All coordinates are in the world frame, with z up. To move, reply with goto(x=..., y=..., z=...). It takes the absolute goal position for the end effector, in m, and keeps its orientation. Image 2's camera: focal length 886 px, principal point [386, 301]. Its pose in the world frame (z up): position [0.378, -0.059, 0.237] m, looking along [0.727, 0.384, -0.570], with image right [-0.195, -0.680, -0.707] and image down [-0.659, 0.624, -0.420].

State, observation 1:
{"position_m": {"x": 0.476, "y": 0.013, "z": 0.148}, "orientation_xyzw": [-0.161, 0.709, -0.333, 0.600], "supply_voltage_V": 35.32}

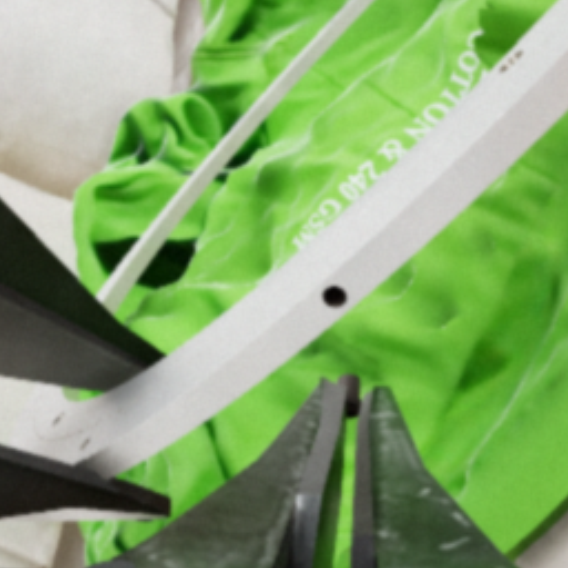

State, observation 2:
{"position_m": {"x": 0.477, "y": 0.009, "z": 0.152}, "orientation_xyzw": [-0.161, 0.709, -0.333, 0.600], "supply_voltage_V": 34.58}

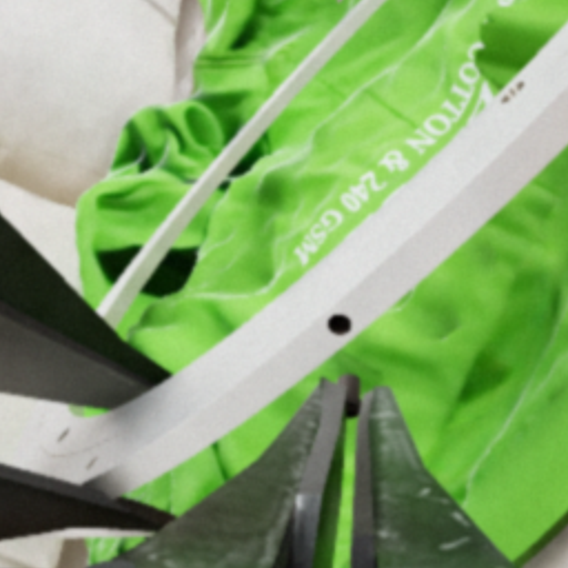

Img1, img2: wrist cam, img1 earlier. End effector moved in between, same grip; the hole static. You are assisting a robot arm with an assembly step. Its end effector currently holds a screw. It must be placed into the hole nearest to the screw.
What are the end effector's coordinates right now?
{"x": 0.477, "y": 0.009, "z": 0.152}
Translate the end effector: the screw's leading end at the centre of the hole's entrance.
goto(x=0.488, y=0.006, z=0.155)
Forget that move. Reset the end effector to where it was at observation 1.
goto(x=0.476, y=0.013, z=0.148)
